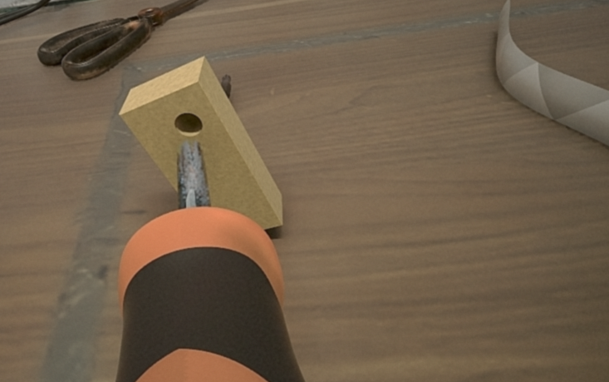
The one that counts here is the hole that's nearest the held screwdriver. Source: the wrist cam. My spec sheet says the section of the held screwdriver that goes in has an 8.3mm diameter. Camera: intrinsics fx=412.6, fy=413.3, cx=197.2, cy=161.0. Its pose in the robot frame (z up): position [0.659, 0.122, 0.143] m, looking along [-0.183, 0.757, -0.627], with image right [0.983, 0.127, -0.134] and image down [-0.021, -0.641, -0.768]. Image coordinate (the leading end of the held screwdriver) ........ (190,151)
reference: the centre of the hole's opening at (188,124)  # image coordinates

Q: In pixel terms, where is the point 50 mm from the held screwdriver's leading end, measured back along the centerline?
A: (199,268)
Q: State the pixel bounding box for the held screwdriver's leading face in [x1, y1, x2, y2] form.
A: [176, 139, 203, 162]
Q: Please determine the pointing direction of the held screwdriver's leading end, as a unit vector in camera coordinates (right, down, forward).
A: [-0.05, -0.51, 0.86]
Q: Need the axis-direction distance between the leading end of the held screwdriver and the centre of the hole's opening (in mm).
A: 17 mm
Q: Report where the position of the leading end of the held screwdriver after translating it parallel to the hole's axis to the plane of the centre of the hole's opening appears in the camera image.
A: (197,119)
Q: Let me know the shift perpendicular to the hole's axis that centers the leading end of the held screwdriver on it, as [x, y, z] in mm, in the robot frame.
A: [-3.4, 0.0, -1.9]
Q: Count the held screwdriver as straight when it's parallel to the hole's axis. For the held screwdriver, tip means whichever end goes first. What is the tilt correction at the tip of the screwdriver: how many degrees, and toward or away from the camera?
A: 12° toward the camera
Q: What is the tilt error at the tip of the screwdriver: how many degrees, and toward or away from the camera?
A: 12° away from the camera
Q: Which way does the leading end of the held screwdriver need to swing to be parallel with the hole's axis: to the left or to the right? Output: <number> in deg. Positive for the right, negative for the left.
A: 8
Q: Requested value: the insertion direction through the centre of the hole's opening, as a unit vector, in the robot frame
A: [0.00, 1.00, 0.00]
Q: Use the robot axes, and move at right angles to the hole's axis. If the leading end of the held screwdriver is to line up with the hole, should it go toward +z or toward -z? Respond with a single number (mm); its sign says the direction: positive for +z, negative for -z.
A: -2
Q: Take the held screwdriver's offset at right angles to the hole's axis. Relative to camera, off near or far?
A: Near
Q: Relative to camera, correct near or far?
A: Far
